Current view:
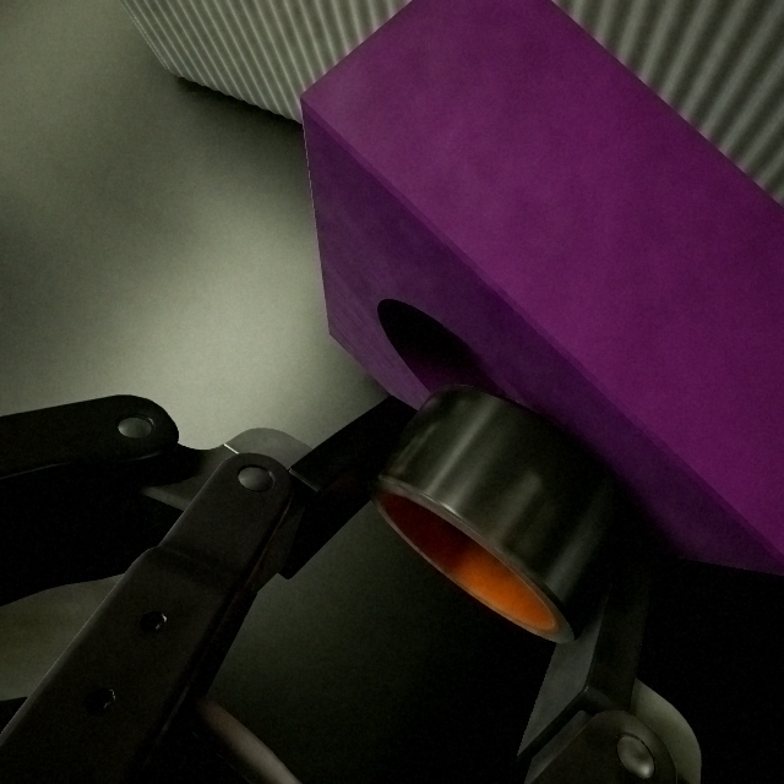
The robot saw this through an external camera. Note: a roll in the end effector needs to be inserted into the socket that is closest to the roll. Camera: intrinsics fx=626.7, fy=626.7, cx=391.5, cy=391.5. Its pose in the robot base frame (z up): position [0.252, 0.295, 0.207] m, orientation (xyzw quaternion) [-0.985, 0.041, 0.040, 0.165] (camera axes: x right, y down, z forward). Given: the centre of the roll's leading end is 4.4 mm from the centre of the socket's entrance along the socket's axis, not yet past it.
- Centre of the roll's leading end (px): (526, 466)
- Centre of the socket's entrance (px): (465, 391)
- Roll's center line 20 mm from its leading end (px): (467, 547)
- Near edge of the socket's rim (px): (483, 357)
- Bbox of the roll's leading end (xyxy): [430, 382, 640, 543]
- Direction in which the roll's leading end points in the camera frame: [0.61, -0.72, 0.33]
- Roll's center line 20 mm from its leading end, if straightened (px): (456, 540)
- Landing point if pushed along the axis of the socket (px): (541, 450)
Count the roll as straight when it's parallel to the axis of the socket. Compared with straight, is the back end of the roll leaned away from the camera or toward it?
Toward the camera
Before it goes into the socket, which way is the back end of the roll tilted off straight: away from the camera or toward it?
The back end is tilted 9° toward the camera.
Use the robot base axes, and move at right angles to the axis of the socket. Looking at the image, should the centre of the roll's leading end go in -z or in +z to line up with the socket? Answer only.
-z
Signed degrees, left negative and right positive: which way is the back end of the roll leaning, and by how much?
+6°
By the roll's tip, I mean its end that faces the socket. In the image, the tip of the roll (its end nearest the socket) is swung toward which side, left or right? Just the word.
left
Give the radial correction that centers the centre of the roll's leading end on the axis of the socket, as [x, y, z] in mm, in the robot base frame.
[-13.3, 15.1, -4.5]
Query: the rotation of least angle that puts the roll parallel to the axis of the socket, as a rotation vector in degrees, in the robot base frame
[5, -6, -7]
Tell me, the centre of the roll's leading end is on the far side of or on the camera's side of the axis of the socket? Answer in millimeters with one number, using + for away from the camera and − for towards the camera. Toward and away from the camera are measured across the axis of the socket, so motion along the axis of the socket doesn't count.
-7.3
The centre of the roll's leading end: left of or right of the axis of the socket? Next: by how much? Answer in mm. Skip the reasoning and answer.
Right, 19.3 mm
